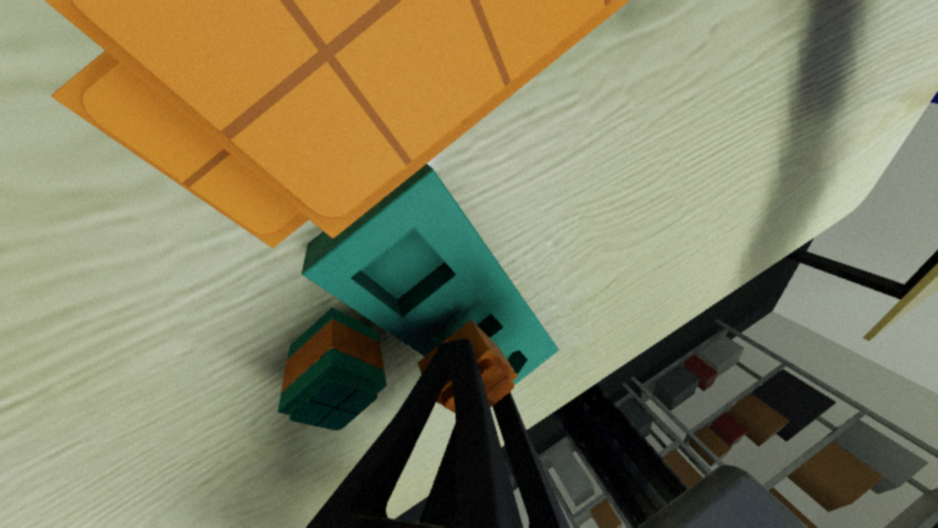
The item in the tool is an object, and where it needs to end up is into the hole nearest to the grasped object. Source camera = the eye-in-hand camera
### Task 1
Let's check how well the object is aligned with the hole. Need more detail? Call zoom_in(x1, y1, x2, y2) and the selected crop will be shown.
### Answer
zoom_in(360, 260, 540, 440)
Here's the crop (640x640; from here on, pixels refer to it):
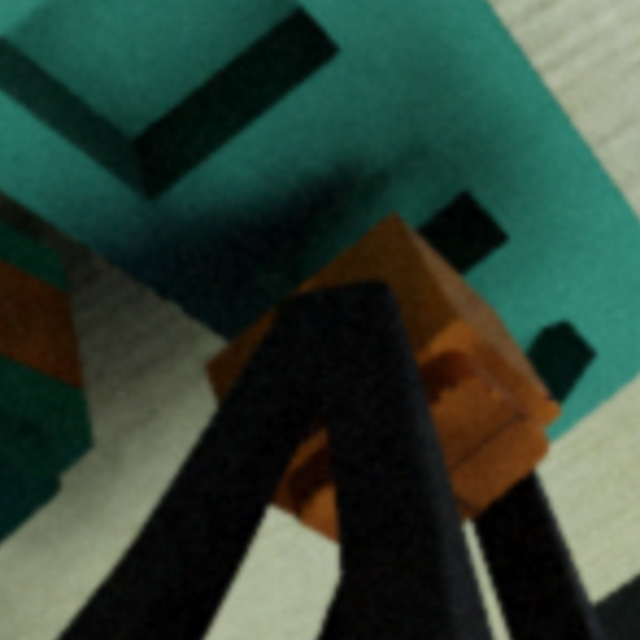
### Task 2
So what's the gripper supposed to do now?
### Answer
Shift the object 8.8 mm to the right and 6.5 mm away from the viewer. Then guide it straight in.
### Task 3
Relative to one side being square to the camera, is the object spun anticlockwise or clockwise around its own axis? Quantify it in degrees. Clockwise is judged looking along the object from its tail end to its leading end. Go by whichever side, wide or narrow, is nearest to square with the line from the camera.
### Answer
16 degrees anticlockwise
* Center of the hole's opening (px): [386, 255]
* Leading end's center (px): [359, 335]
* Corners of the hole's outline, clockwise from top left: [244, 274], [418, 135], [510, 238], [357, 359]
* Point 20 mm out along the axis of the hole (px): [439, 351]
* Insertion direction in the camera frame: [-0.38, -0.49, 0.78]
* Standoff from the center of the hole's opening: 15.8 mm
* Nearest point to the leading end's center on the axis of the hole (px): [427, 329]
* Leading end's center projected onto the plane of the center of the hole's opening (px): [323, 258]
